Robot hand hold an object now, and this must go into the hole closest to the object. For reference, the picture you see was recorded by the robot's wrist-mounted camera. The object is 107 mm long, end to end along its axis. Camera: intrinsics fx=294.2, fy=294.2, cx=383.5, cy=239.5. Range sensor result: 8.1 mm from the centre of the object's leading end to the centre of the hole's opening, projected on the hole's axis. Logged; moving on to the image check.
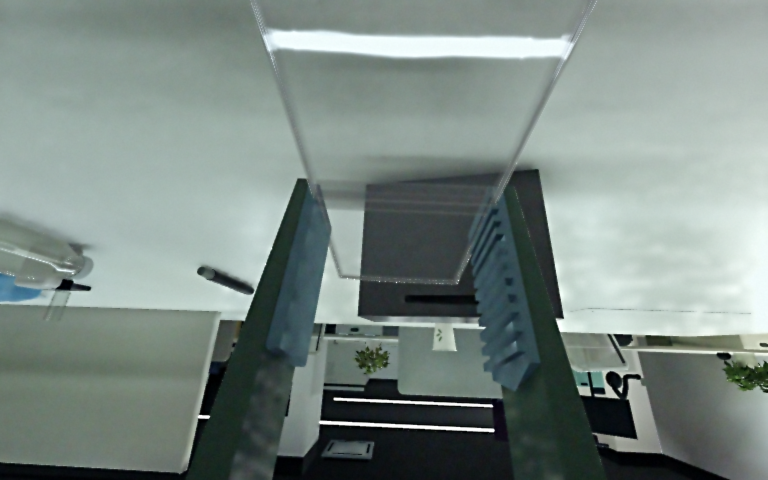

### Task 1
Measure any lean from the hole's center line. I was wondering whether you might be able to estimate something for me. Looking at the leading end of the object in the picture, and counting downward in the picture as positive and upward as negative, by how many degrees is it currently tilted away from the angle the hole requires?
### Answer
+11°

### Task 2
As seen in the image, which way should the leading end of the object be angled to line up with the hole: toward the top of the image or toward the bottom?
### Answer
top
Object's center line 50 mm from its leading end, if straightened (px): (364, 241)
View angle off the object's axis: 23 deg
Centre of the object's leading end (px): (397, 280)
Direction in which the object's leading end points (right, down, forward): [0.01, 0.52, 0.86]

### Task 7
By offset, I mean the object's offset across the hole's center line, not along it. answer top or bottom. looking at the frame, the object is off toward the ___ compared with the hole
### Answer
top

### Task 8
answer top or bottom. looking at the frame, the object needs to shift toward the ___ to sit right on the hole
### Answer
bottom
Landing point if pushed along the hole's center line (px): (400, 284)
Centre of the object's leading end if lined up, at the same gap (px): (466, 296)
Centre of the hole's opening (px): (465, 299)
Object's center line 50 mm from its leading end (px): (402, 210)

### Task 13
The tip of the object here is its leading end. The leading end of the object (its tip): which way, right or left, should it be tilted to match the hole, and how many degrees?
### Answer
Right, 12°
